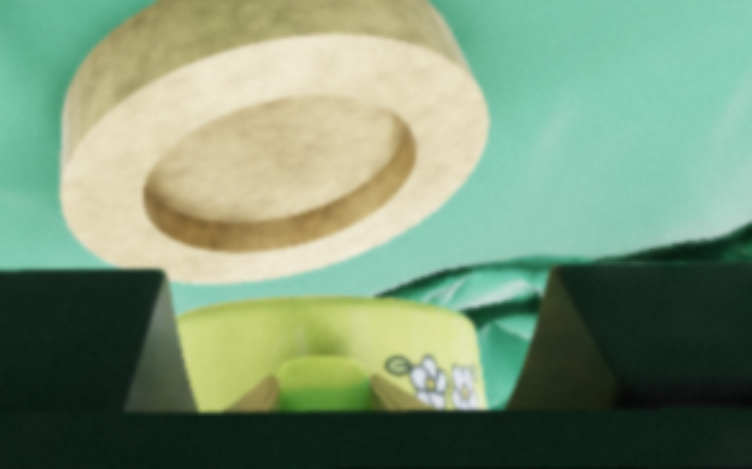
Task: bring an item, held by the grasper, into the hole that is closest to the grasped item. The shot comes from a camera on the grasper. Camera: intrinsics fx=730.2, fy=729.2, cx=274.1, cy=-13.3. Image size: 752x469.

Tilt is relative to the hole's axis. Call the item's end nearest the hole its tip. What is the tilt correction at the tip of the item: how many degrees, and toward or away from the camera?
11° away from the camera

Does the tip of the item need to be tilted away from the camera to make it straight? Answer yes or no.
yes

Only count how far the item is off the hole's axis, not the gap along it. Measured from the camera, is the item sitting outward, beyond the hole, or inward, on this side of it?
Inward

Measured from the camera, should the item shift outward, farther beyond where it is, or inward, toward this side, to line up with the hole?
Outward

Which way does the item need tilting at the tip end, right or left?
Left

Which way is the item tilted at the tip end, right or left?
Right

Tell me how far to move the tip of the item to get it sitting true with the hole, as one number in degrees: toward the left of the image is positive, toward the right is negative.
12°
